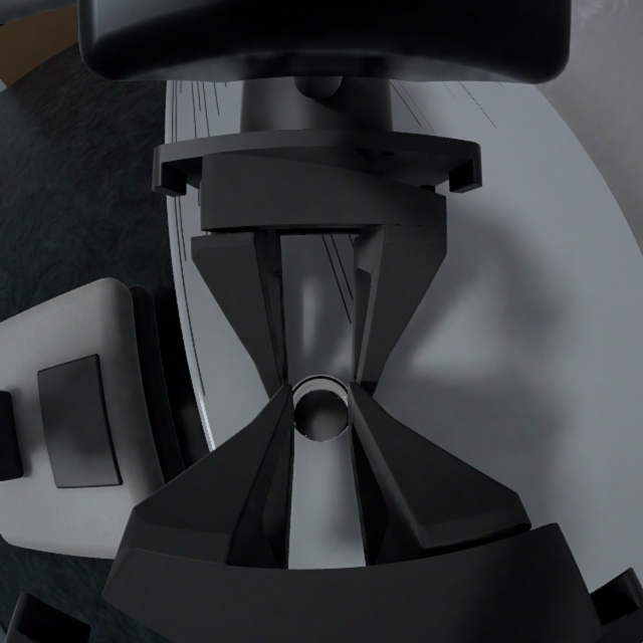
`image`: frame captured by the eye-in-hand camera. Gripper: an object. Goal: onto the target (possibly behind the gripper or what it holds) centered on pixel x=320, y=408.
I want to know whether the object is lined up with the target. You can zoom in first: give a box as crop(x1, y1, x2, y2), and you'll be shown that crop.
crop(250, 340, 400, 490)
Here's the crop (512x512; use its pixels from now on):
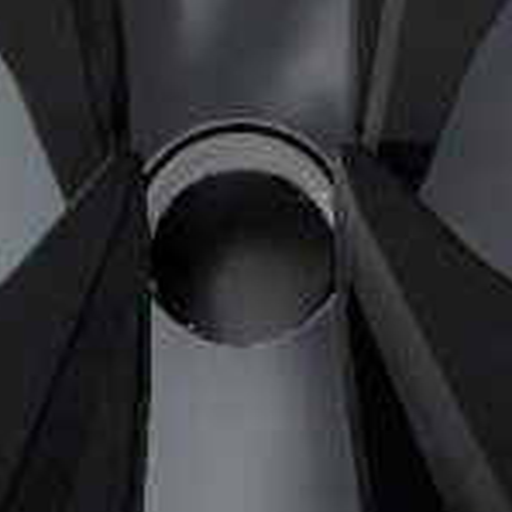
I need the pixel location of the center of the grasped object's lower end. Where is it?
(242, 259)
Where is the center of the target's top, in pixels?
(241, 234)
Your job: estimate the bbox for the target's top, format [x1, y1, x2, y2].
[137, 132, 345, 336]
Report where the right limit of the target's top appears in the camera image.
(345, 234)
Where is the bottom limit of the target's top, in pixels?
(241, 337)
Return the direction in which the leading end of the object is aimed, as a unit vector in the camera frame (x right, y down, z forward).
[0.00, 0.43, 0.90]
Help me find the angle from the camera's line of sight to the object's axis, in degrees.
8°
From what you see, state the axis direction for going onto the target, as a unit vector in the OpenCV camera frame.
[-0.02, 0.23, 0.97]
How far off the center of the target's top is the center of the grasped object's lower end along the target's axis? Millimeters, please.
Unclear from nearly end-on: probably 1 to 15 mm. A side view would settle it.
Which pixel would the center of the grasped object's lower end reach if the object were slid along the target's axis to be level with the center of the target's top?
(241, 253)
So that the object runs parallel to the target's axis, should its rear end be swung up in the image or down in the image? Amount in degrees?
Hard to tell from this view: probably between 8° up and 23° down. I'd look again from closer, or from another side.
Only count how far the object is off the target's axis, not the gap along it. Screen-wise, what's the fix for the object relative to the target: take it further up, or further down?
Take it further up on the screen.
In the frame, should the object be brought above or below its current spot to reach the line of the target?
Above
